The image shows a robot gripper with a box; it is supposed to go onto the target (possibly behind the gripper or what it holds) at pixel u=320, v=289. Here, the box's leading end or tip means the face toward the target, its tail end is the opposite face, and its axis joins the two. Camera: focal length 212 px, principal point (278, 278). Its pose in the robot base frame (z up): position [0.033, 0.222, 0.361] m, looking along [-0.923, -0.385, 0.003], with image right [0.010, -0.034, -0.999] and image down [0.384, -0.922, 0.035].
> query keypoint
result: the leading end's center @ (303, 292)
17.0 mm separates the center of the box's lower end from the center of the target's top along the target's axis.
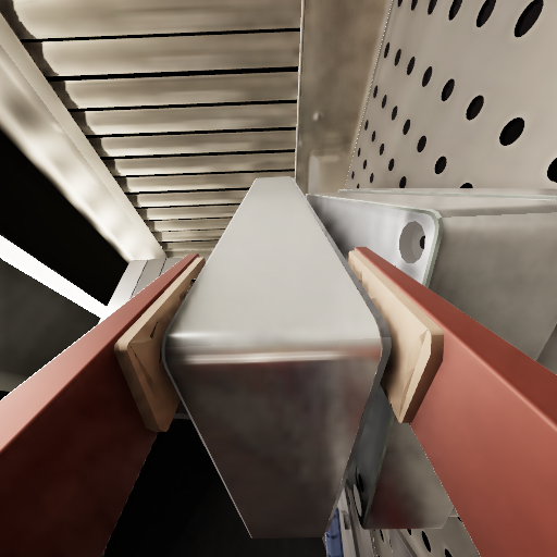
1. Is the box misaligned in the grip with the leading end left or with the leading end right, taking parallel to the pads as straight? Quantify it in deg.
Right, 90 degrees

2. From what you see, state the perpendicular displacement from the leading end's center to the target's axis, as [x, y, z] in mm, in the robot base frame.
[-9.9, -2.1, 0.0]

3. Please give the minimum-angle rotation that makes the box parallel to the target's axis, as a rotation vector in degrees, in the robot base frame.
[-1, 0, 0]

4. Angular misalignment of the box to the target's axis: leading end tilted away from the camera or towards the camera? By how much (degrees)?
0 degrees

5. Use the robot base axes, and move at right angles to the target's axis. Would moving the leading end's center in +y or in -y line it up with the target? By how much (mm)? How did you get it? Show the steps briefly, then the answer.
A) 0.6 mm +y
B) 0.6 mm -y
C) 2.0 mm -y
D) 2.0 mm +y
Move down in the image ≈ -2.6 mm, along [0.44, -0.90, 0.00]
Move away from the camera ≈ 9.8 mm, along [-0.90, -0.44, 0.00]
y: -2.6 × -0.9 + 9.8 × -0.44 = -2.0 mm
Final answer: C

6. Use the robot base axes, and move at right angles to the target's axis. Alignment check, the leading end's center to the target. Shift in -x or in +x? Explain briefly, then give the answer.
Move down in the image ≈ -2.6 mm, along [0.44, -0.90, 0.00]
Move away from the camera ≈ 9.8 mm, along [-0.90, -0.44, 0.00]
x: -2.6 × 0.44 + 9.8 × -0.9 = -10.0 mm
Final answer: -x

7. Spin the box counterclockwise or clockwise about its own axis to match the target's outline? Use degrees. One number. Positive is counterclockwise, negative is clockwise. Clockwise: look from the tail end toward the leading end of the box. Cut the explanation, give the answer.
9

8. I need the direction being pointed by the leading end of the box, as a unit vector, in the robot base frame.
[0.00, 0.01, -1.00]

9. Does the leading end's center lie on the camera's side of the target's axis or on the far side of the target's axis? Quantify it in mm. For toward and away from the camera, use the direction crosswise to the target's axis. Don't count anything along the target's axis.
Unclear from this view: somewhere between 16.0 mm to the camera's side and 6.0 mm to the far side. I'd look again from closer, or from another side.
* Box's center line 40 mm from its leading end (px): (257, 294)
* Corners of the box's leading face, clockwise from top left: (292, 177), (396, 337), (327, 533), (293, 287)
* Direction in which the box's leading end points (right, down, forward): [1.00, -0.05, -0.01]
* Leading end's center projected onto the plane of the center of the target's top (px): (323, 292)
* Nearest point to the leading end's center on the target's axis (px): (302, 290)
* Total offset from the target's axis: 10.1 mm
